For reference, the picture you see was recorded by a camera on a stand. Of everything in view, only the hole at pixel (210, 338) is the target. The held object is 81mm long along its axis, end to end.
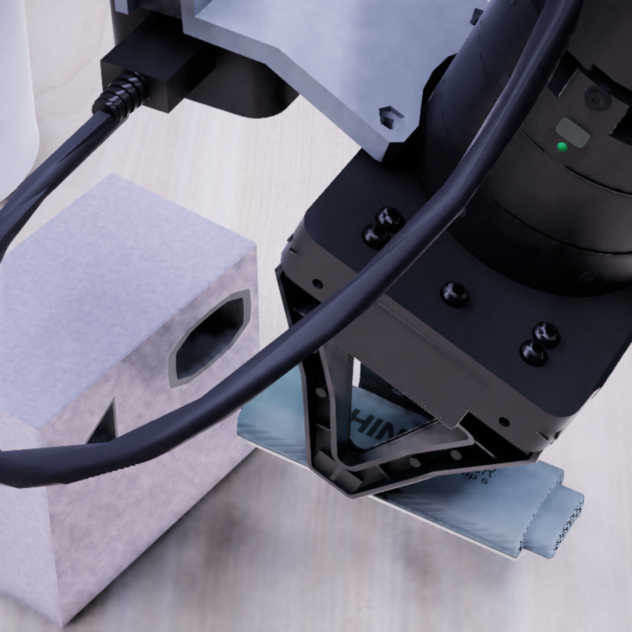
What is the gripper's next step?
Swing the held object's rear end 5° down in the image and 7° toward the camera, pivoting on its leading end. Shift the held object 7.0 mm up in the image and 14.3 mm toward the camera. Then slide it straight in.
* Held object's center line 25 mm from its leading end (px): (353, 436)
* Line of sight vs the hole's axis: 61°
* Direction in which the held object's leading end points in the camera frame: [-0.88, -0.35, 0.33]

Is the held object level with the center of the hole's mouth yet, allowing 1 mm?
No
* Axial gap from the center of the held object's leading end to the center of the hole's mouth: 12.4 mm
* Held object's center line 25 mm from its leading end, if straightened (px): (345, 442)
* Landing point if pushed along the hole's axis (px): (221, 377)
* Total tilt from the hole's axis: 9°
